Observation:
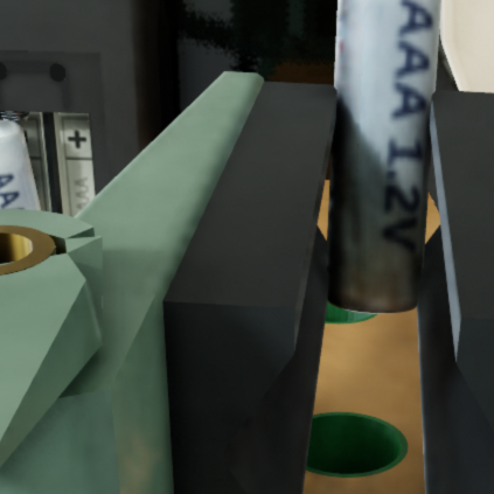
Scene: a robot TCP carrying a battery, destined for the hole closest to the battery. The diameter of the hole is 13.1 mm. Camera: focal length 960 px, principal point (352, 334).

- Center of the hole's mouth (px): (343, 442)
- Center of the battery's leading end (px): (372, 306)
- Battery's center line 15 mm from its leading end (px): (380, 164)
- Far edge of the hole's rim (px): (345, 415)
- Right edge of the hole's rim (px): (401, 445)
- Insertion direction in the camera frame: [-0.04, 0.91, 0.40]
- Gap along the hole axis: 16.6 mm
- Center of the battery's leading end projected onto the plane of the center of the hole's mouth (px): (364, 441)
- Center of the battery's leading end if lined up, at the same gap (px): (349, 307)
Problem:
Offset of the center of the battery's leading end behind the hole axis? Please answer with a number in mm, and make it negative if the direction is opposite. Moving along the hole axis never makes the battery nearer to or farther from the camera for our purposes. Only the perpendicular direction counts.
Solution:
0.5
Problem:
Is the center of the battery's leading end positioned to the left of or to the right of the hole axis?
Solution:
Right
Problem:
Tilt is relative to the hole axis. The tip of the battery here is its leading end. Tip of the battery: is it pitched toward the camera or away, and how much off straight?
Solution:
Toward, 11°
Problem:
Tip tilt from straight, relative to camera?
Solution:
11° toward the camera.
